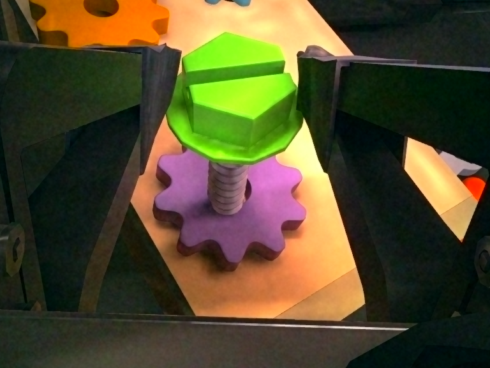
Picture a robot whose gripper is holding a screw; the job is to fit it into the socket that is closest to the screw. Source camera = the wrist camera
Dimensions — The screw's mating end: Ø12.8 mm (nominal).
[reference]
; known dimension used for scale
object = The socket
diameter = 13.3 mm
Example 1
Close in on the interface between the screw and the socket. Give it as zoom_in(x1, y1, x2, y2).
zoom_in(140, 110, 300, 270)
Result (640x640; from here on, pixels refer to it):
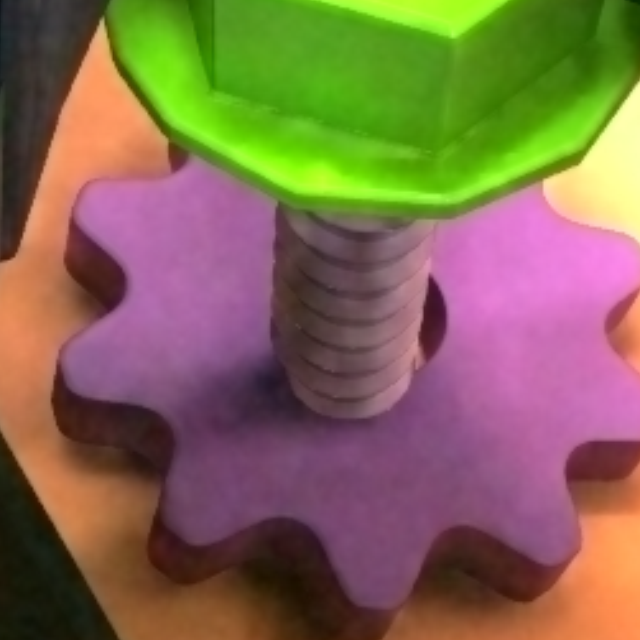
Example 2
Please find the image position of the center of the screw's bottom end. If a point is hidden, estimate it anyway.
[347, 363]
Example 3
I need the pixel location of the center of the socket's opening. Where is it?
[371, 308]
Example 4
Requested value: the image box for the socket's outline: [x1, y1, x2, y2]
[295, 242, 446, 378]
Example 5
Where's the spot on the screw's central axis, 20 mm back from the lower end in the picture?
[362, 230]
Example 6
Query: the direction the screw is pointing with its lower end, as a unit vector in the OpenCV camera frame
[-0.09, 0.52, 0.85]
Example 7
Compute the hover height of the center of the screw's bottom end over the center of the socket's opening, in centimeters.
0.22
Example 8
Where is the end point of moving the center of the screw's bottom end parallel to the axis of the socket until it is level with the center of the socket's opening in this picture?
[342, 375]
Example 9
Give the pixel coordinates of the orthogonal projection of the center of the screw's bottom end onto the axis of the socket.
[376, 295]
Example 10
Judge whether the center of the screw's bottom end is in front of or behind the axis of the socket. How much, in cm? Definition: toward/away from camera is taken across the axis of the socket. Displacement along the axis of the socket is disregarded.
0.72 cm in front
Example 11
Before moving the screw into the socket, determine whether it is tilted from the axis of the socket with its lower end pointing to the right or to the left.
Right
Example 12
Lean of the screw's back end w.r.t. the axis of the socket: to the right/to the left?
Left
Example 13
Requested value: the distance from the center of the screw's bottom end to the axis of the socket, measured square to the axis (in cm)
0.72
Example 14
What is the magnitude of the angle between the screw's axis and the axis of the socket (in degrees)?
8
